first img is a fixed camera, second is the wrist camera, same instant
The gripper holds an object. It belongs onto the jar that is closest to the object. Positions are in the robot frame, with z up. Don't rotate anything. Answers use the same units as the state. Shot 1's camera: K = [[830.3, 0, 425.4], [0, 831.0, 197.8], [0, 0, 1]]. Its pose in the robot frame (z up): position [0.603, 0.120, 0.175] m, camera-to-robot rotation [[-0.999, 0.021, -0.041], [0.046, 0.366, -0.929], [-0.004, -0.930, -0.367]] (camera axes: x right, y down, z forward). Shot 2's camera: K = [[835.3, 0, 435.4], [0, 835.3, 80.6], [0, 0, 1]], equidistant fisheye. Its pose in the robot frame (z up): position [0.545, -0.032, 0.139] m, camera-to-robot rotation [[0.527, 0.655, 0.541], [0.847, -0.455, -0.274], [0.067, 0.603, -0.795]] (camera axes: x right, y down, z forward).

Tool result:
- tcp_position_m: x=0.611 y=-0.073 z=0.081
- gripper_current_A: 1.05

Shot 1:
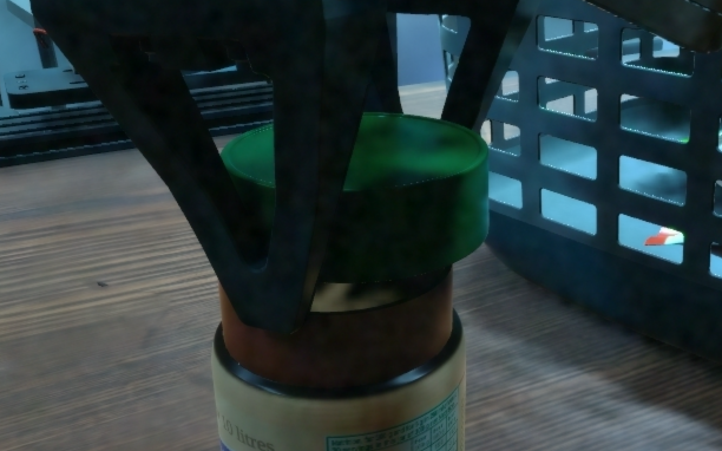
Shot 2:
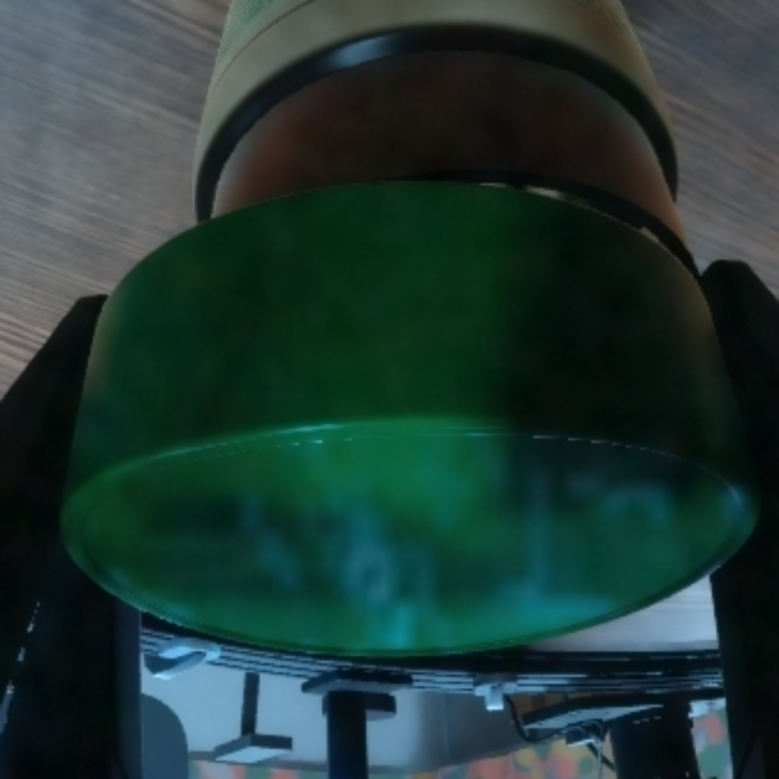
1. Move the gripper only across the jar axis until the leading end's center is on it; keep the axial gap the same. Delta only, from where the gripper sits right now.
x=0.006 y=0.003 z=0.000
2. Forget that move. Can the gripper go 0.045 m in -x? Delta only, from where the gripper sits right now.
x=-0.045 y=0.000 z=0.000
